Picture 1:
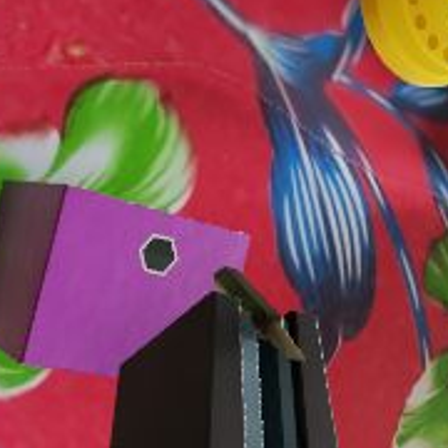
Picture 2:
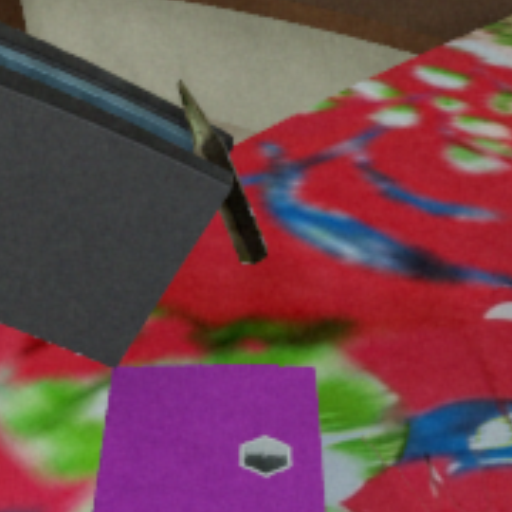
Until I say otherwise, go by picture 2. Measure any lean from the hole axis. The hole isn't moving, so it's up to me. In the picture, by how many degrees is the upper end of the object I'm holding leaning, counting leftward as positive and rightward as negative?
18.0°
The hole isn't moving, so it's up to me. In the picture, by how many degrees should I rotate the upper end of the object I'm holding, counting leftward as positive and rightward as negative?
-18.0°
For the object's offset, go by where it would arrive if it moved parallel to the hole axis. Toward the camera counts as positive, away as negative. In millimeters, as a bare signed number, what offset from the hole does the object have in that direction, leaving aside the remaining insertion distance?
-5
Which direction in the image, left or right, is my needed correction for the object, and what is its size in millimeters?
Right, 1 mm
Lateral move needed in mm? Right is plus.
1 mm
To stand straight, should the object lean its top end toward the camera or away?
toward
